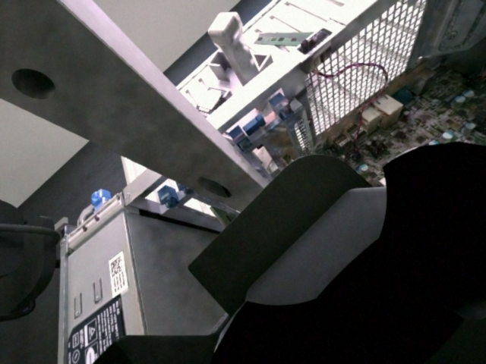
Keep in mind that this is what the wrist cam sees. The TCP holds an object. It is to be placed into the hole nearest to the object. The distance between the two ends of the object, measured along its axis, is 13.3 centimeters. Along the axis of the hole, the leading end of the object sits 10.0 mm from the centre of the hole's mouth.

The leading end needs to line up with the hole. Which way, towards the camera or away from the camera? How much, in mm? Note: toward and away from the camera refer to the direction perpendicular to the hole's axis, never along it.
Towards, 9.6 mm
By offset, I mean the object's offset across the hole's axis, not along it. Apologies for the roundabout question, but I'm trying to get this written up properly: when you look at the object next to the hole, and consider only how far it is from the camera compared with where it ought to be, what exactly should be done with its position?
Move it closer to the camera
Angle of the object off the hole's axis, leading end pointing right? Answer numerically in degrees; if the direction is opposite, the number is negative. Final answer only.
-12
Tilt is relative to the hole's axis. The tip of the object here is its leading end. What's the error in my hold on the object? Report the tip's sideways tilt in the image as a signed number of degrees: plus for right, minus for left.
-12°
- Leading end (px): (223, 211)
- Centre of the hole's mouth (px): (216, 188)
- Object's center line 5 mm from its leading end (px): (228, 217)
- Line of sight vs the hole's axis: 57 deg
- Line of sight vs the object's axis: 65 deg
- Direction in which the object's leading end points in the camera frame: [-0.62, -0.63, 0.46]
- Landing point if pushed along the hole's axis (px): (216, 198)
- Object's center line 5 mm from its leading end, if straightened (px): (226, 218)
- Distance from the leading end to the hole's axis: 9.8 mm
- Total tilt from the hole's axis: 12 deg
